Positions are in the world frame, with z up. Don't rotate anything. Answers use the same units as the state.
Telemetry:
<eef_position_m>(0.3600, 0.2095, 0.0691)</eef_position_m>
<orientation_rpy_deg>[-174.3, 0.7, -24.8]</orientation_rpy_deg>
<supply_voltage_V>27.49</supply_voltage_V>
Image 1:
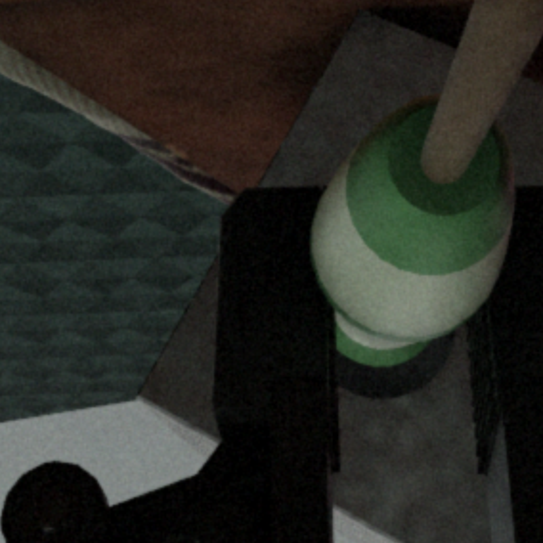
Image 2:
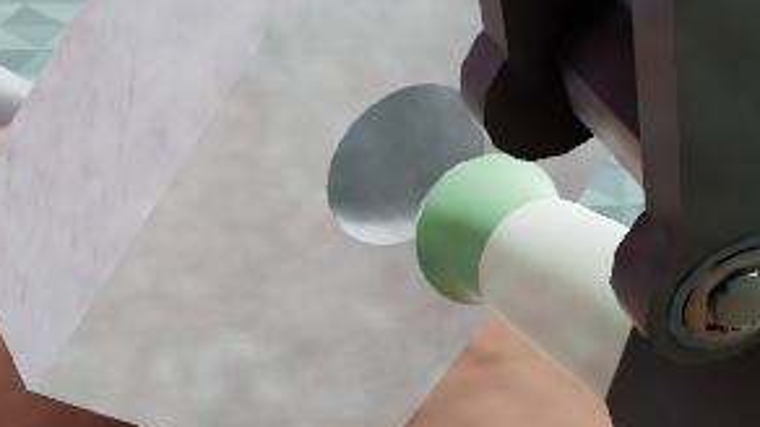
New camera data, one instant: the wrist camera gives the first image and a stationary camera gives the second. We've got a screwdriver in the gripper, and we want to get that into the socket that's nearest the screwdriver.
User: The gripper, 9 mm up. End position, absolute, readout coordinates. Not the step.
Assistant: (0.3600, 0.2095, 0.0781)
